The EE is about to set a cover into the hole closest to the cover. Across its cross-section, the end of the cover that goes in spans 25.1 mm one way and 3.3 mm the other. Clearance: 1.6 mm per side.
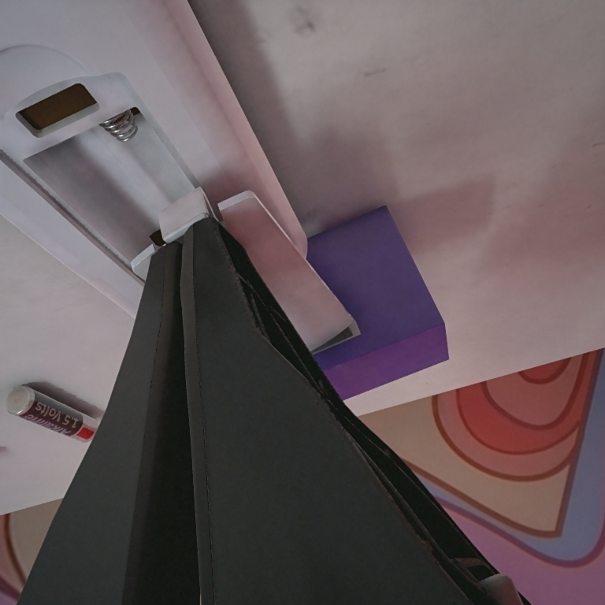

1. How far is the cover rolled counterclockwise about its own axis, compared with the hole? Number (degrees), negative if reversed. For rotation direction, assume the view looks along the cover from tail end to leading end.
4.5
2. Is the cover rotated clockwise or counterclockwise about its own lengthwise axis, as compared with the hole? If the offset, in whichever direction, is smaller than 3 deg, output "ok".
Counterclockwise
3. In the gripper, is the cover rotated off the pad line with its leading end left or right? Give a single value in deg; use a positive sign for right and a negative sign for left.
0.9
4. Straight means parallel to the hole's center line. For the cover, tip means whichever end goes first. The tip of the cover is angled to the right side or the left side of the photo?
It is angled to the right side.
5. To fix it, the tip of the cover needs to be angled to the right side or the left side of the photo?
It needs to be angled to the left side.
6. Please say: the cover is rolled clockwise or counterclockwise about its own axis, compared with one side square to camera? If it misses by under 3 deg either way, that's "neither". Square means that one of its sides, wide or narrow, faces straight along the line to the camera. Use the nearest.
Clockwise
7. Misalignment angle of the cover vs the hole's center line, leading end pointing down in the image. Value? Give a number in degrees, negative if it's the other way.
-2.2
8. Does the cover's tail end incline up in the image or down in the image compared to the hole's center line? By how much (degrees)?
Down, 2.2 deg
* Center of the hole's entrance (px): (301, 346)
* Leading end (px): (314, 344)
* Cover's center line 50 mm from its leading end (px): (221, 258)
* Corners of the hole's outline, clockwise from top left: (250, 355), (345, 316), (353, 336), (256, 375)
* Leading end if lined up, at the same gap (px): (300, 345)
